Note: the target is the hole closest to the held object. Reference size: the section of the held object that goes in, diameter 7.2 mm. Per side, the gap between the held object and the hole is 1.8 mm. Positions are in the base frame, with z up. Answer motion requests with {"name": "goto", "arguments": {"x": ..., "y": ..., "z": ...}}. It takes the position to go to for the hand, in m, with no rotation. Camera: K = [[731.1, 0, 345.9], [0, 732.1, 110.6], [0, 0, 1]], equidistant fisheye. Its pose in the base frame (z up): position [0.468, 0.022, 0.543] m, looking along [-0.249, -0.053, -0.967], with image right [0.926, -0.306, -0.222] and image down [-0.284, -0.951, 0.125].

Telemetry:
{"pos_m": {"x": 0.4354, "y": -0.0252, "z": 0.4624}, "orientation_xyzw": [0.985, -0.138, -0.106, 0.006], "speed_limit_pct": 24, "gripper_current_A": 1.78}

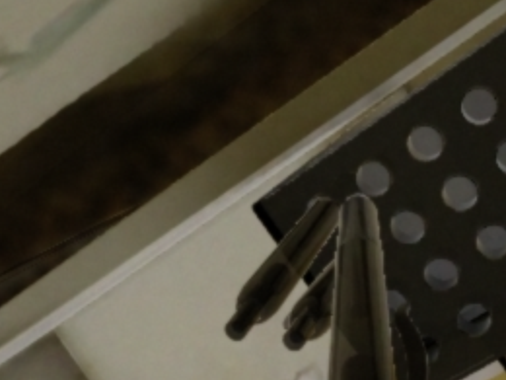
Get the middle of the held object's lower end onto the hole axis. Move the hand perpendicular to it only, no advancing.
{"name": "goto", "arguments": {"x": 0.4376, "y": -0.0233, "z": 0.4624}}

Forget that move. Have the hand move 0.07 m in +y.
{"name": "goto", "arguments": {"x": 0.4354, "y": 0.0448, "z": 0.4624}}
